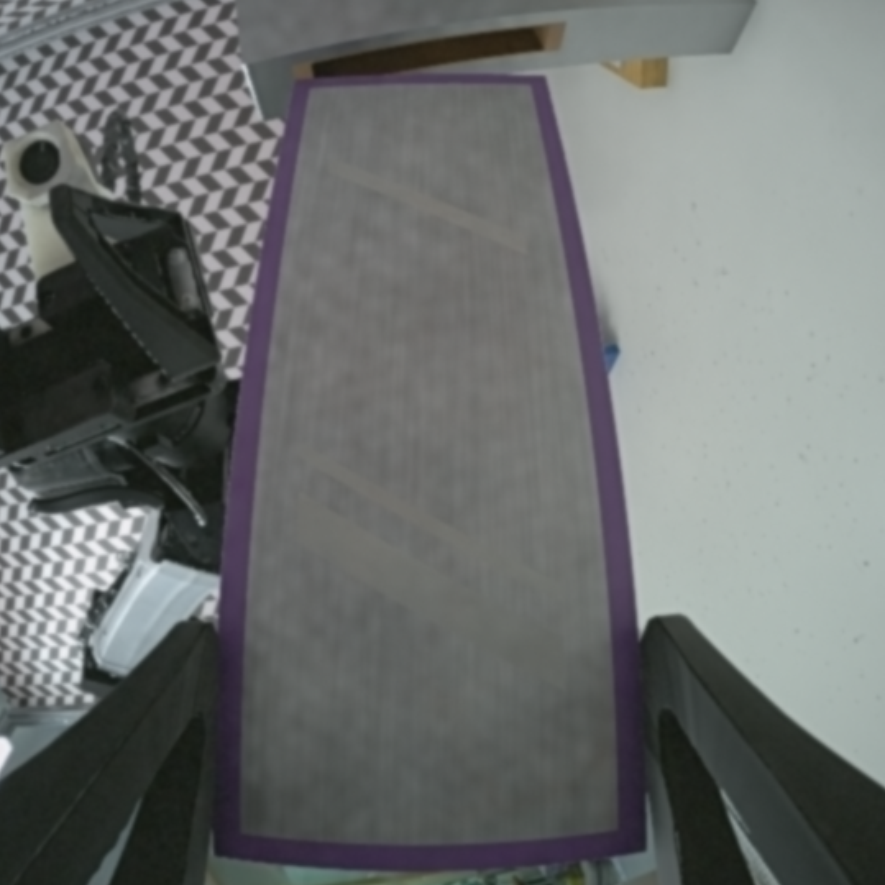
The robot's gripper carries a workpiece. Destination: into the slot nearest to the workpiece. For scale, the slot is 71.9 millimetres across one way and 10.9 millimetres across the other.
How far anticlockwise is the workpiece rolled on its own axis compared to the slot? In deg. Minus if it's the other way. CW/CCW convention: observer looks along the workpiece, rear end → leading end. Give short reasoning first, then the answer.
Across its leading end, its midline runs from (296, 91) to (543, 87)
Matched to the slot, that would run from (297, 92) to (544, 85)
So it's rolled about 1° clockwise
Final answer: -1

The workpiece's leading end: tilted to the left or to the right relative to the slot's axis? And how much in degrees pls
Right, 10°

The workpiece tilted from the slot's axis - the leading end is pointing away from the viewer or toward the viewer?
Away

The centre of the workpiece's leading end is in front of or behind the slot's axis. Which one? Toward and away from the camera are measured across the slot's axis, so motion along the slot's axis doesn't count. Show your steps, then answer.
Leading end at (420, 86), slot at (433, 53)
Gap along the axis ≈ 13.0 mm
Pushed straight in, it lands at (409, 56)
Its miss has a component of 5.4 px toward the viewer
Scale that way ≈ 2.33 px/mm
Offset = 5.4 / 2.33 = 2.3 mm
Final answer: In front

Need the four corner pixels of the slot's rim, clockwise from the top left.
(310, 63), (550, 25), (544, 50), (315, 89)

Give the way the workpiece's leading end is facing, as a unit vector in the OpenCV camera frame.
[-0.01, -0.88, 0.48]

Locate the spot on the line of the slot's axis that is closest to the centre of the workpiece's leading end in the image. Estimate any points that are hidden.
(445, 82)
